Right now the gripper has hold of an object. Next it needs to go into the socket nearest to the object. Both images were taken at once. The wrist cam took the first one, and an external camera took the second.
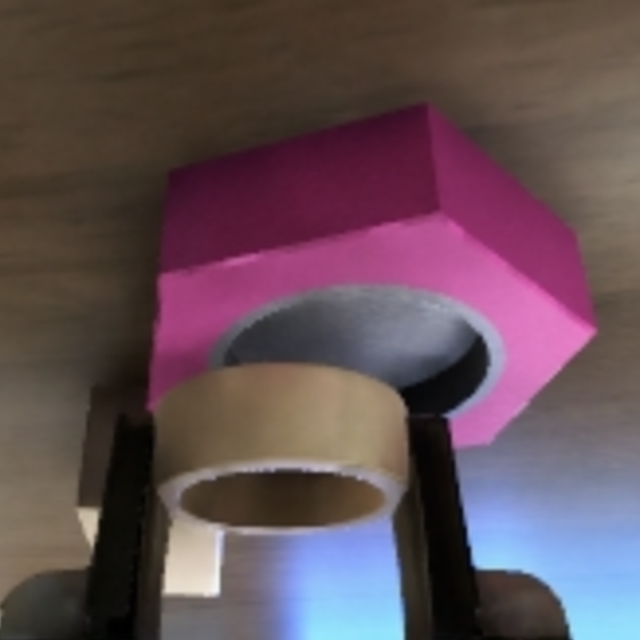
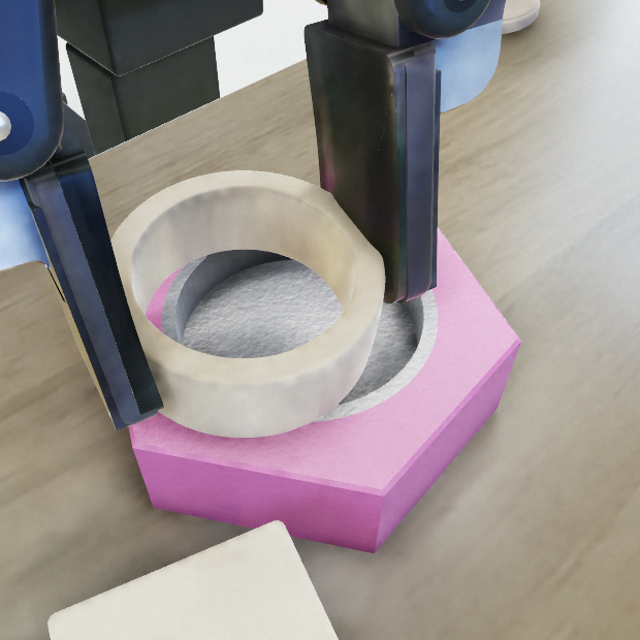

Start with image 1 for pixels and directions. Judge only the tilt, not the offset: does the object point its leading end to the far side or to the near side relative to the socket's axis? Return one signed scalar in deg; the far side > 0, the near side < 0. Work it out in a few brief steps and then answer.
Leading end at x=280, y=416
10 mm back along its center line: x=281, y=474
If it were straight, that would be at x=280, y=471
The difference has a component of 2.7 px to the far side
At about 2.62 px/mm, that's 2.7 / 2.62 = 1.0 mm
Its tail end leans asin(1.0 / 10) = 6° that way, so its leading end points to the near side
So: -6
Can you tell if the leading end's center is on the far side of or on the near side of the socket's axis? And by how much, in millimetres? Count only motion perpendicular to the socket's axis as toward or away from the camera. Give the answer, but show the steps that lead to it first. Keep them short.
Image 1: leading end at x=280, y=416, socket at x=354, y=376
Image 2: leading end at x=244, y=324, socket at x=298, y=306
Let g be the gap along the axis, d the offset away from image 1's camera, and s the offset to the right in image 1
s ≈ -12.2 mm
In image 1 it looks 5.9 mm out along the axis: 0.85 g + 0.52 d + 0.03 s = 5.9
In image 2 it looks -2.8 mm out along the axis: 0.68 g - 0.62 d + 0.39 s = -2.8
Solving: g = 5.6 mm, d = 2.9 mm
So: 2.9 mm to the far side
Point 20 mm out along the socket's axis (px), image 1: x=359, y=488
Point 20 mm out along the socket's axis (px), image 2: x=297, y=218
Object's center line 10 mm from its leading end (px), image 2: x=243, y=285
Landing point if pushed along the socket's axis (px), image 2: x=246, y=346
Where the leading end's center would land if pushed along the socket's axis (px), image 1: x=280, y=387
